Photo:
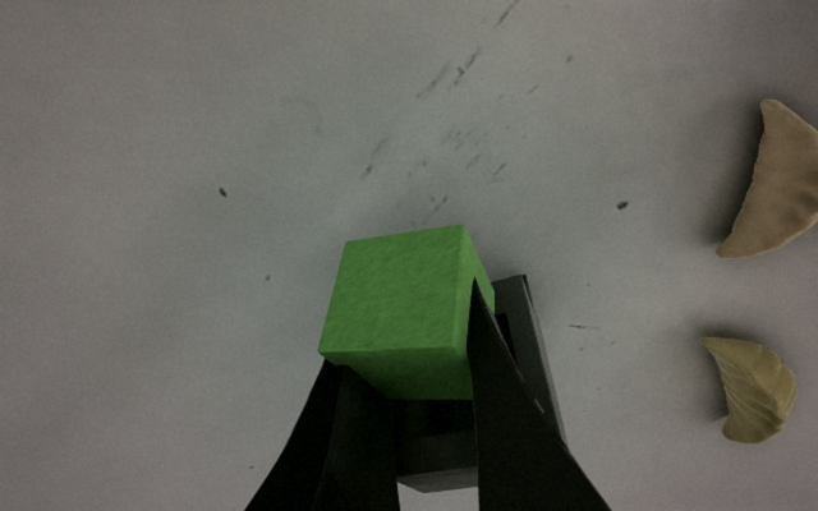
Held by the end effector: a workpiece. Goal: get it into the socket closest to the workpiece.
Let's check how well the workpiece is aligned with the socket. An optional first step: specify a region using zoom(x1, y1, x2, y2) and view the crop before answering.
zoom(300, 231, 580, 511)
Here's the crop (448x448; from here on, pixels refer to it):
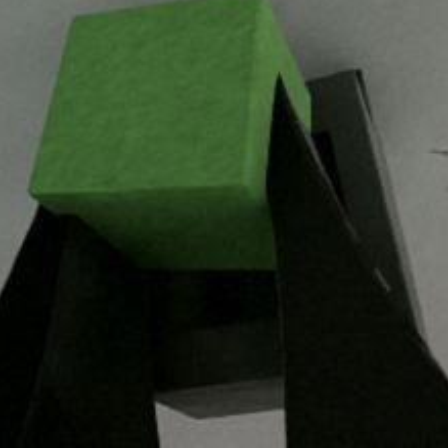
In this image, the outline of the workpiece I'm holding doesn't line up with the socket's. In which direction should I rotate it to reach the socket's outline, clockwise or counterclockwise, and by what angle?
Counterclockwise, 10°.
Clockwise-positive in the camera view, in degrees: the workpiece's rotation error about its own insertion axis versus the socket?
10°
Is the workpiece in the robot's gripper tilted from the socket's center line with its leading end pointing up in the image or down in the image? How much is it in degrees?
1° down
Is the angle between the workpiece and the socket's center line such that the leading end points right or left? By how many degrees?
0°
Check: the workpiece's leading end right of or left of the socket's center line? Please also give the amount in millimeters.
3.2 mm left
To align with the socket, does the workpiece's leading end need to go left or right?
Right
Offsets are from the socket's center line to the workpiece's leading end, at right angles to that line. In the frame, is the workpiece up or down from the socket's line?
It's up from the line in the frame.
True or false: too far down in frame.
False
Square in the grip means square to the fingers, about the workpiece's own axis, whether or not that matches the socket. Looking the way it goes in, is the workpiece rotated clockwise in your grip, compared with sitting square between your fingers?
Yes
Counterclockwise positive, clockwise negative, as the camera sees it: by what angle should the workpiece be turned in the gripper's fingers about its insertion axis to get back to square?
10°
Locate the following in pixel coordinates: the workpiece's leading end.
(219, 181)
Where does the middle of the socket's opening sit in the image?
(255, 226)
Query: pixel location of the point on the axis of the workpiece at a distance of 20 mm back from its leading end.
(180, 130)
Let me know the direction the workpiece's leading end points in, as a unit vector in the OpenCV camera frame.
[0.37, 0.57, 0.74]
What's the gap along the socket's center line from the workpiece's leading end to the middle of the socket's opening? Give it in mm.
11.1 mm
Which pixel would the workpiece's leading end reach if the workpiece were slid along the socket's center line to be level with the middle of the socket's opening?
(237, 204)
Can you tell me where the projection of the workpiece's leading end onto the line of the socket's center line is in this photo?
(237, 205)
